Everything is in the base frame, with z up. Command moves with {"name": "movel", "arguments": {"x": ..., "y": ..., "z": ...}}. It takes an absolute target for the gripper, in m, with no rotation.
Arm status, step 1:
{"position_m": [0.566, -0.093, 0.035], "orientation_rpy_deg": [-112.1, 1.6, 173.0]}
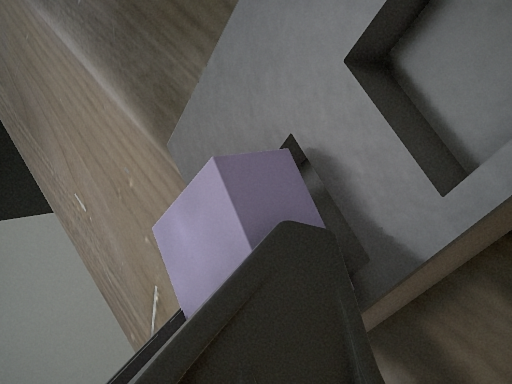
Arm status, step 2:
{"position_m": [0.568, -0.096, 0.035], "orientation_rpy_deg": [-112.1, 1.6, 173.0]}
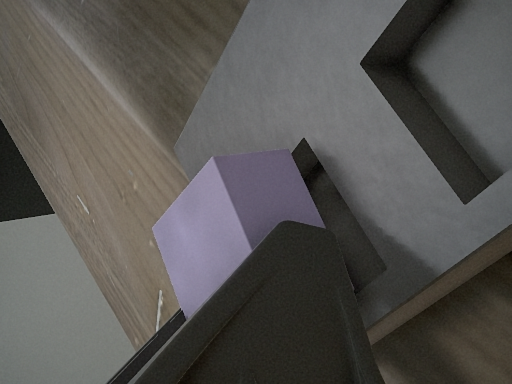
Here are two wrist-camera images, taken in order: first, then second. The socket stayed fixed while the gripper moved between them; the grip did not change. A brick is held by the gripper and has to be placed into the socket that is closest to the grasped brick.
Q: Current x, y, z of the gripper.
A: [0.568, -0.096, 0.035]

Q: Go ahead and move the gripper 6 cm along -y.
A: {"name": "movel", "arguments": {"x": 0.568, "y": -0.156, "z": 0.035}}

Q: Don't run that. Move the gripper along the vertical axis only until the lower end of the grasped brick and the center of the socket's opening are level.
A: {"name": "movel", "arguments": {"x": 0.568, "y": -0.096, "z": 0.031}}
